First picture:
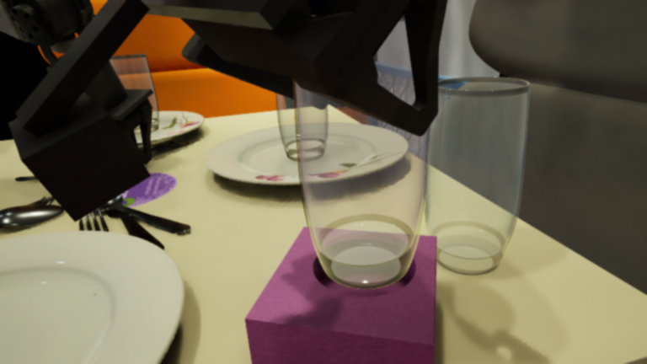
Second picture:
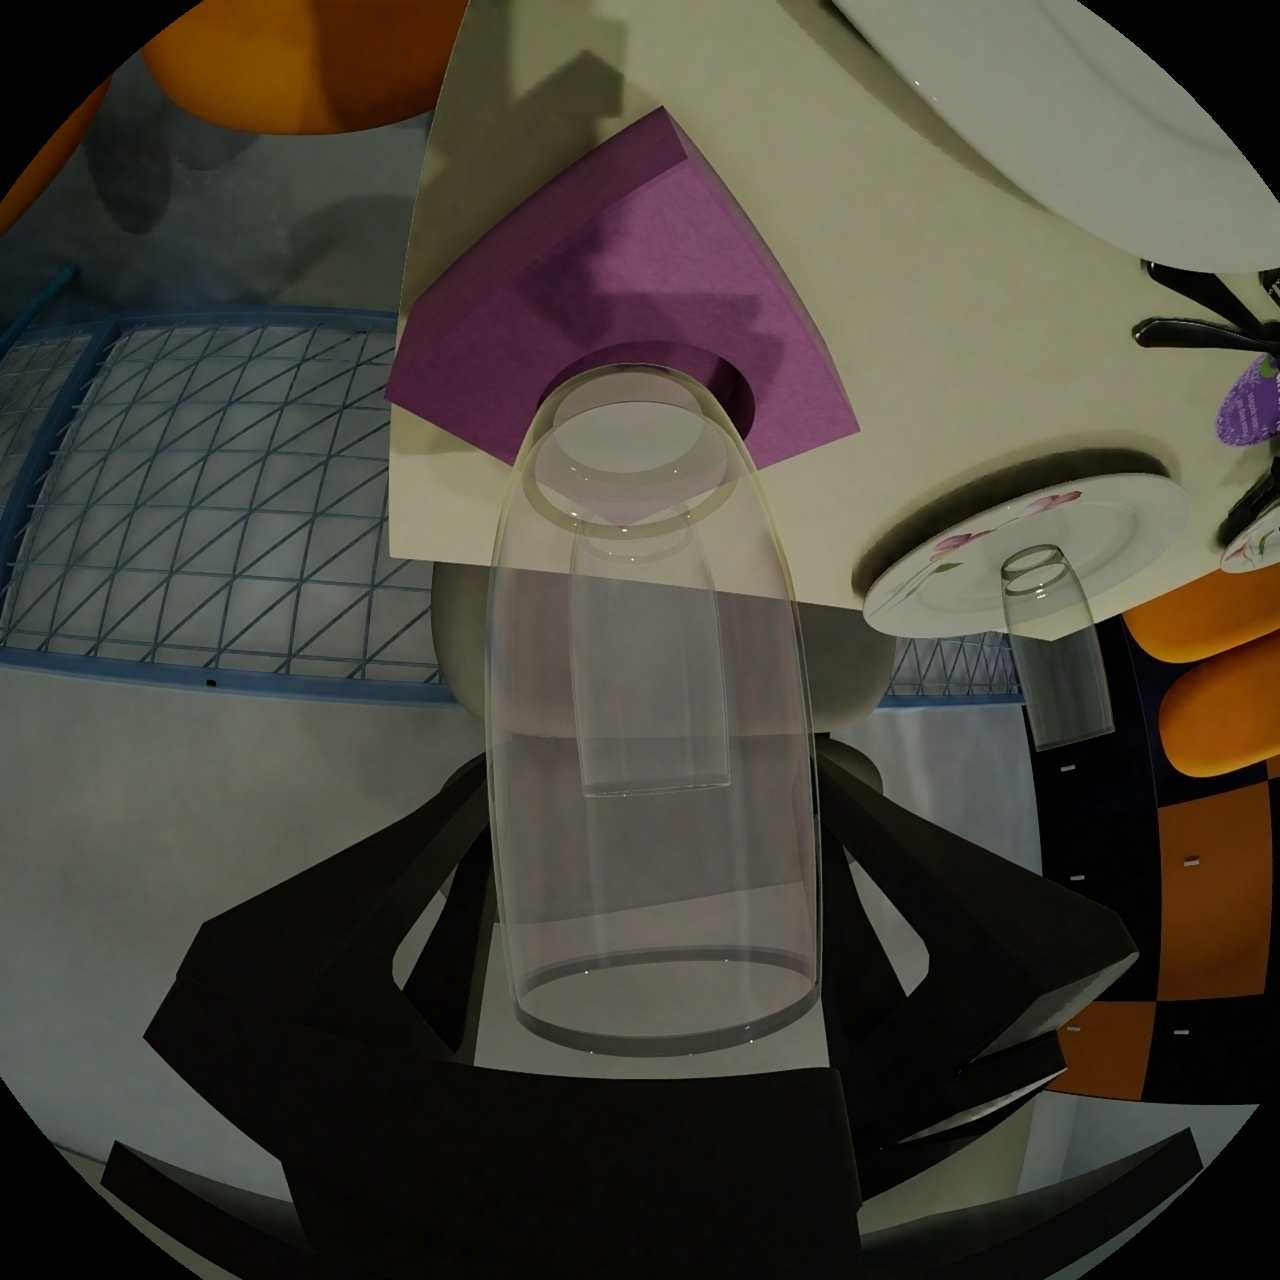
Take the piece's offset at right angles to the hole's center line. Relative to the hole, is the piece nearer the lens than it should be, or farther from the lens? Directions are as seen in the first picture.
Nearer
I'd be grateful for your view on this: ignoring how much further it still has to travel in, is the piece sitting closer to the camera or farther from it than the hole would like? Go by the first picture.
closer
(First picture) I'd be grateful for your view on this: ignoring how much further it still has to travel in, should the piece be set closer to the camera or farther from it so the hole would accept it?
farther
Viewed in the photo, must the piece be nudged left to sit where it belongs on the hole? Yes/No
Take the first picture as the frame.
Yes
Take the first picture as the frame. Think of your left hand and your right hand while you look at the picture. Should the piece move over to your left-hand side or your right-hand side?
It should move over to the left-hand side.
